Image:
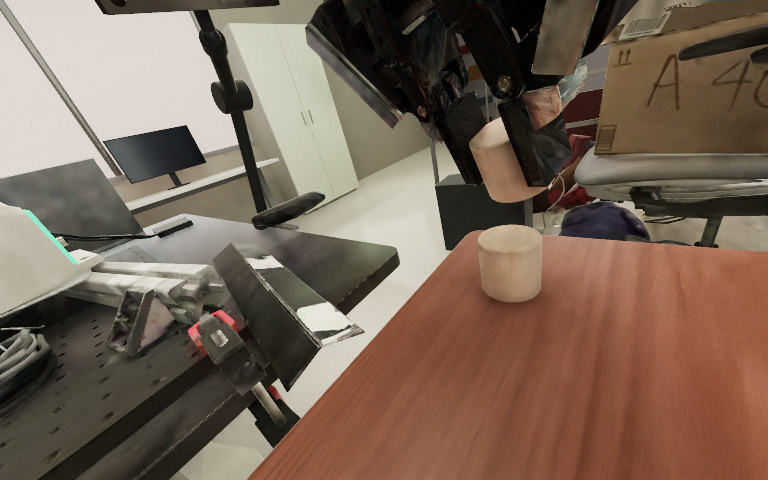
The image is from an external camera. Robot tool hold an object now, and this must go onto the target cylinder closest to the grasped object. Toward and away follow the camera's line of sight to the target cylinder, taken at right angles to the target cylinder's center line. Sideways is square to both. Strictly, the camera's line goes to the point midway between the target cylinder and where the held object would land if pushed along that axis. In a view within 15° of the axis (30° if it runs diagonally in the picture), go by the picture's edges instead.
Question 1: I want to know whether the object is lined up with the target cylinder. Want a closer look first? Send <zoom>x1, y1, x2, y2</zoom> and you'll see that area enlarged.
<zoom>410, 90, 640, 320</zoom>
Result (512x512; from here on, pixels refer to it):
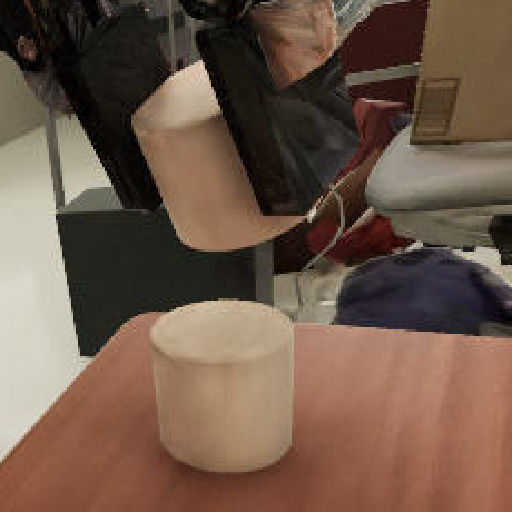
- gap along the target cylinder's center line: 23.3 mm
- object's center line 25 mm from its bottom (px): [209, 105]
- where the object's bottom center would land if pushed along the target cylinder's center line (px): [249, 304]
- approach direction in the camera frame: [0.25, 0.87, 0.42]
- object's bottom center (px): [246, 207]
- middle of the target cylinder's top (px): [218, 327]
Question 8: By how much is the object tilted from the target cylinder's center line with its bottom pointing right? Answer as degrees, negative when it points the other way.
14
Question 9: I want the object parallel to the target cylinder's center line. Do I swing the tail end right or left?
right
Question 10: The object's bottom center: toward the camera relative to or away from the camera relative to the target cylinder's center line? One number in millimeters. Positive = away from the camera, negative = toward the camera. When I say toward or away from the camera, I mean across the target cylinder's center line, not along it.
10.4
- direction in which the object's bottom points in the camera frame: [0.54, 0.69, 0.48]
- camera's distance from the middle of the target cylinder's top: 14.4 cm
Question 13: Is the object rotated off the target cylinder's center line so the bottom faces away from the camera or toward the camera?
away
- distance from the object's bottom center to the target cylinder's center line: 12.3 mm
